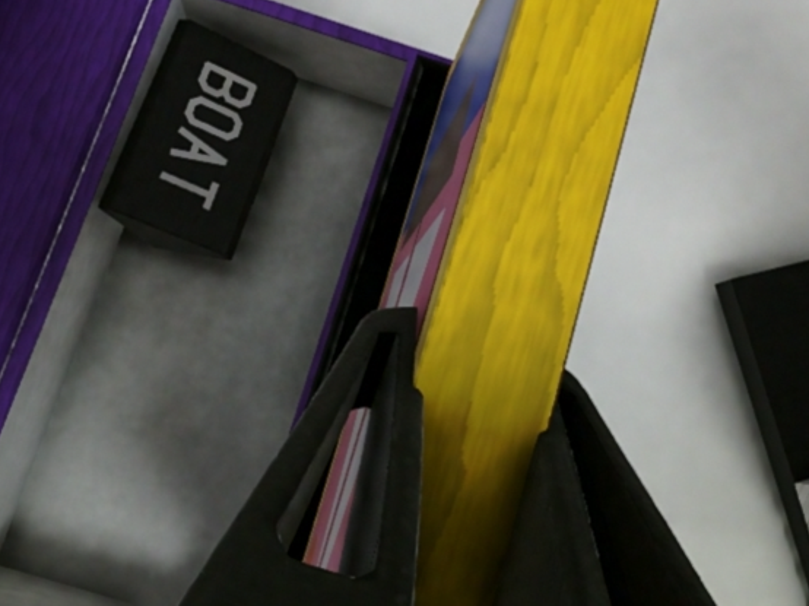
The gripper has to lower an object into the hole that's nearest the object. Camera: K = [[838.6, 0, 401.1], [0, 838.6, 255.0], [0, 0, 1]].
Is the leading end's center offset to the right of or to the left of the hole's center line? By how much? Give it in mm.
right, 3.2 mm
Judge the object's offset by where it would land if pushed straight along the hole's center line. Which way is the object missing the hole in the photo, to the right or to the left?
It's missing it to the right.
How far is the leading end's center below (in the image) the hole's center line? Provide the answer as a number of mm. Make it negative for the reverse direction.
+4.3
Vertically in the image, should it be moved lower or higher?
Higher
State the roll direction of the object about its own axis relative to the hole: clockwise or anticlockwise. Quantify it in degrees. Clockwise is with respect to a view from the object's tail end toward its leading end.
anticlockwise, 1°
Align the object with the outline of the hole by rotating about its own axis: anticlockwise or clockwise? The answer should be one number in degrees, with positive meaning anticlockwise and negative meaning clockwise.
-1
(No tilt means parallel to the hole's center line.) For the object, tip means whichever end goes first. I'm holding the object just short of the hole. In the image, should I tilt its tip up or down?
Down
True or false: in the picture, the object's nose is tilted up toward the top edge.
True
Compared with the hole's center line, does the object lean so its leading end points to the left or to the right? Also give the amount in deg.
right, 1°
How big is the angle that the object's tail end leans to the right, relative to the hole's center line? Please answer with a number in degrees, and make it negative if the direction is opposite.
-1
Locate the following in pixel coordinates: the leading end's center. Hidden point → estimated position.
(390,372)
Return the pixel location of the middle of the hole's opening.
(375,358)
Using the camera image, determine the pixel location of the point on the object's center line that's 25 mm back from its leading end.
(400,371)
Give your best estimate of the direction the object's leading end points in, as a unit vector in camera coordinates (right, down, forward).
[-0.10, 0.14, 0.98]
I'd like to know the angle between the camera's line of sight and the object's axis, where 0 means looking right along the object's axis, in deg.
5°
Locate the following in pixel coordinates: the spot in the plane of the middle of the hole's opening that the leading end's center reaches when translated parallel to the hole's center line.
(386,374)
